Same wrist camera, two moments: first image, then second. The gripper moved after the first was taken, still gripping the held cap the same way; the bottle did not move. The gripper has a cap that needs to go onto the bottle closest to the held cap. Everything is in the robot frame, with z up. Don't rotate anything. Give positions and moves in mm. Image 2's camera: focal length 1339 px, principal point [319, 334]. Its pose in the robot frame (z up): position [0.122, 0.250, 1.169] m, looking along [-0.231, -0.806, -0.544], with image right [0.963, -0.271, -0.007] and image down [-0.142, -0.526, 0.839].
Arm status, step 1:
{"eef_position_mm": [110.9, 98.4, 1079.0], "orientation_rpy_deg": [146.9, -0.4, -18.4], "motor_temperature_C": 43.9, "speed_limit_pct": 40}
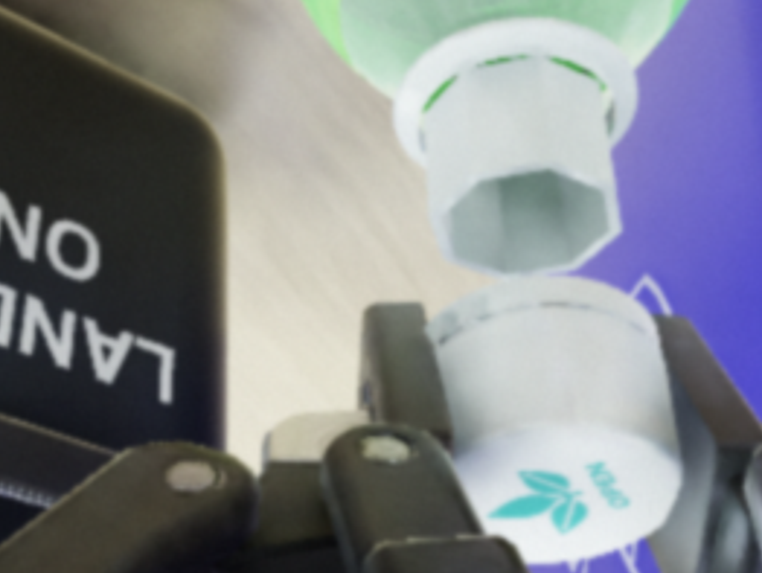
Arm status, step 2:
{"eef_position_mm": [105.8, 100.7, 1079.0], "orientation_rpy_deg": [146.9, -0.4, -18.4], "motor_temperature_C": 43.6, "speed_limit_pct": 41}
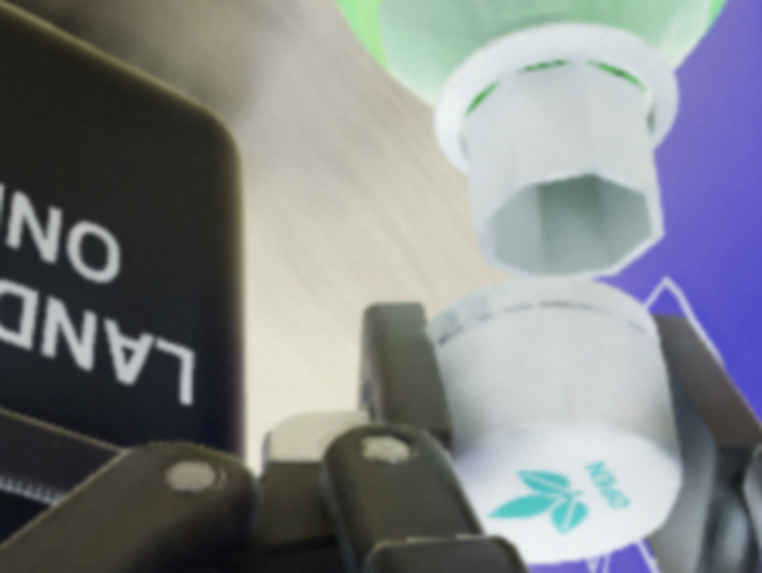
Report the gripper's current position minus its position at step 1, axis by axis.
[-5.1, 2.3, 0.0]
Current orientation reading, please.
[146.9, -0.4, -18.4]
